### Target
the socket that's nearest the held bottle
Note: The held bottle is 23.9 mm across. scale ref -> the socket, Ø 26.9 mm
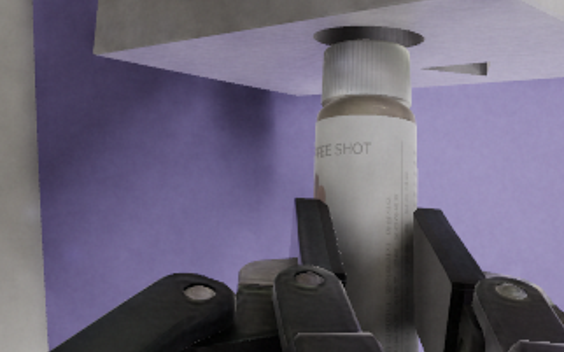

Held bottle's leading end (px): (366, 51)
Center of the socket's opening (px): (368, 38)
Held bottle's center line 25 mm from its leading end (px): (365, 152)
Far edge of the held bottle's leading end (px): (366, 64)
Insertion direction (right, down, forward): [0.06, -0.99, 0.16]
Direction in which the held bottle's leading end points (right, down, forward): [0.05, -0.96, 0.28]
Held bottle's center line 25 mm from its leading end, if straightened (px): (362, 153)
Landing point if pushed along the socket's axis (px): (366, 41)
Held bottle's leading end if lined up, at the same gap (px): (367, 49)
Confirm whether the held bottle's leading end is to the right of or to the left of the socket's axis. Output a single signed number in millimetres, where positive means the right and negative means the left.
-0.3
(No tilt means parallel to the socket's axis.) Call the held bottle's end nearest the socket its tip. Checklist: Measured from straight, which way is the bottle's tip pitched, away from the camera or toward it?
The tip is pitched 6.6° away from the camera.
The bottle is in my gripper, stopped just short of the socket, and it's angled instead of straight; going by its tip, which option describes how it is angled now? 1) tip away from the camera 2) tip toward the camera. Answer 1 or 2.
1
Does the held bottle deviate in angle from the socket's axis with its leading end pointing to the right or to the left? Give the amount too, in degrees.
1.4° left
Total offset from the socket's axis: 2.7 mm
